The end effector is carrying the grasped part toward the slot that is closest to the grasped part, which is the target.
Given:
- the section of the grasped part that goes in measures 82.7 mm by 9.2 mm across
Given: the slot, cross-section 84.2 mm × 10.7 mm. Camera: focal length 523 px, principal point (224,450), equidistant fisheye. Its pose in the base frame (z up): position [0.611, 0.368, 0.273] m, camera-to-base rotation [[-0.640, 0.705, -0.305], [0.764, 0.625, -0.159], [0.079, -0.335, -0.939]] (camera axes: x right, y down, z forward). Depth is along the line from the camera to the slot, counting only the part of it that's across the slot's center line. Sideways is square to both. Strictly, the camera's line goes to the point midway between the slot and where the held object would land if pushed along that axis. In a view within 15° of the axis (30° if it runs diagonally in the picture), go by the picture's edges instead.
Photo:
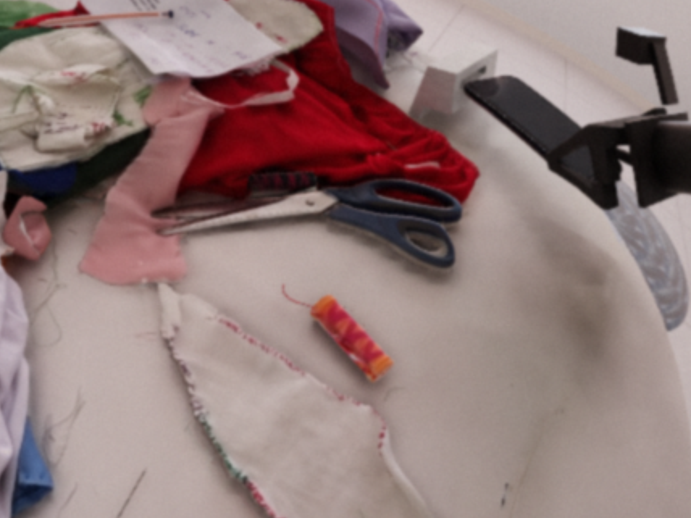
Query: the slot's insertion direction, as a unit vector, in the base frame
[0.00, -0.96, -0.27]

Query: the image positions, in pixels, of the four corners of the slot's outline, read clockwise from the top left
(460,81), (486,64), (485,73), (459,91)

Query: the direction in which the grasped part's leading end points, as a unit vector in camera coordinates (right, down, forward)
[-0.45, -0.82, 0.35]

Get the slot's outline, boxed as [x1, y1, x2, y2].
[459, 64, 486, 91]

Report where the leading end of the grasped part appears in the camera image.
(485,80)

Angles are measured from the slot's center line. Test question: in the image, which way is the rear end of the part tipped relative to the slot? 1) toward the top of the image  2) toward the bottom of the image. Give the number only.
2

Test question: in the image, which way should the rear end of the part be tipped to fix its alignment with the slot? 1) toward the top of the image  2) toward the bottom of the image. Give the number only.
1

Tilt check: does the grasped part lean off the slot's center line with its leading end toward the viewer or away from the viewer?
Away

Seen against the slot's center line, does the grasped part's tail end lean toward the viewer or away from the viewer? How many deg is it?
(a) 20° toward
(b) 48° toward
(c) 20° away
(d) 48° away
a

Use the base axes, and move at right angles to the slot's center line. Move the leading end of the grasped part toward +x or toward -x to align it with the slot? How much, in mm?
Hard to tell from this view: probably between 12 mm -x and 7 mm +x. A closer look or another angle would help.

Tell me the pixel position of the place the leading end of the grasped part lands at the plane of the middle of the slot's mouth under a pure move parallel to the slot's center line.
(473,76)

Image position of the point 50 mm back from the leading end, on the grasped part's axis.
(521,107)

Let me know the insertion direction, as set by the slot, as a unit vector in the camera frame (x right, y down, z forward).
[-0.76, -0.51, 0.41]

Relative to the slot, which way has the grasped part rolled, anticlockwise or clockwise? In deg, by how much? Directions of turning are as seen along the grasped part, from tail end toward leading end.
Anticlockwise, 6°

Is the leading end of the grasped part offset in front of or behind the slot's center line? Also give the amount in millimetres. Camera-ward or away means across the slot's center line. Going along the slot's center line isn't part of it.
Unclear from this view: somewhere between 15 mm in front and 10 mm behind. I'd look again from closer, or from another side.

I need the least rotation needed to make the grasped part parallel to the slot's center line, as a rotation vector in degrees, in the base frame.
[10, -6, 23]

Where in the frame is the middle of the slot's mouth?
(473,77)

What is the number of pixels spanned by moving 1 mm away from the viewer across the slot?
0.3

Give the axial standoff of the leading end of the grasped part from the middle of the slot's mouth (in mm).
13 mm
